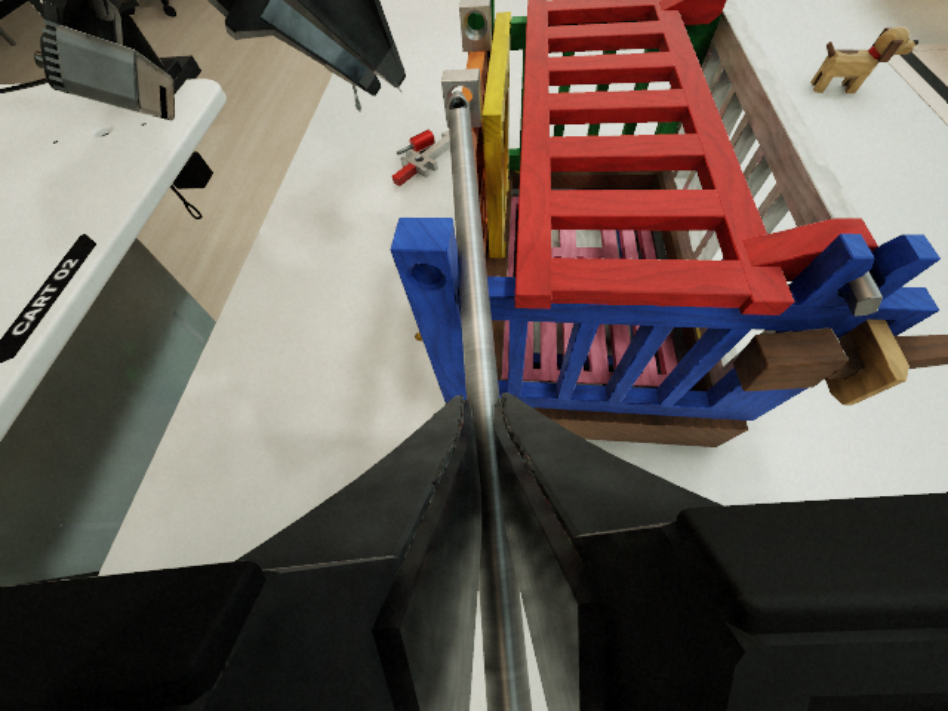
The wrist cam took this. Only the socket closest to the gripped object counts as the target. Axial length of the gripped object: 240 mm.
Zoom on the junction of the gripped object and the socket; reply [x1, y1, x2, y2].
[380, 30, 530, 180]
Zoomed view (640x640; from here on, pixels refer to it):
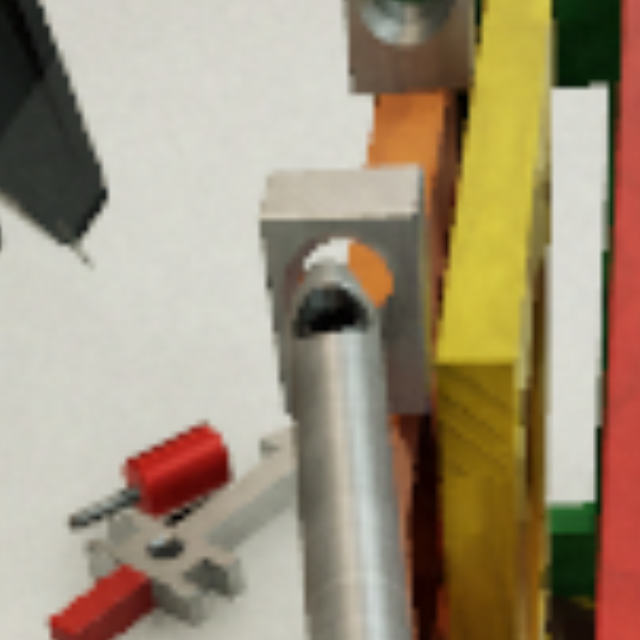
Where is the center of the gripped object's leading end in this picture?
[328, 283]
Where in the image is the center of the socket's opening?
[345, 300]
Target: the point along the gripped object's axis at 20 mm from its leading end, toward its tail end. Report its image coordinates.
[341, 432]
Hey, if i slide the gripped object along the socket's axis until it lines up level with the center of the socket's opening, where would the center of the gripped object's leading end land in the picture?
[333, 260]
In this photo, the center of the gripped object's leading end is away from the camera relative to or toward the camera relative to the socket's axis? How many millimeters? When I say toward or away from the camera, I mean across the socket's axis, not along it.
3.0 mm toward
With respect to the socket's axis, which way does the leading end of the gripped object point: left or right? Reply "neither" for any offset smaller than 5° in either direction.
Left
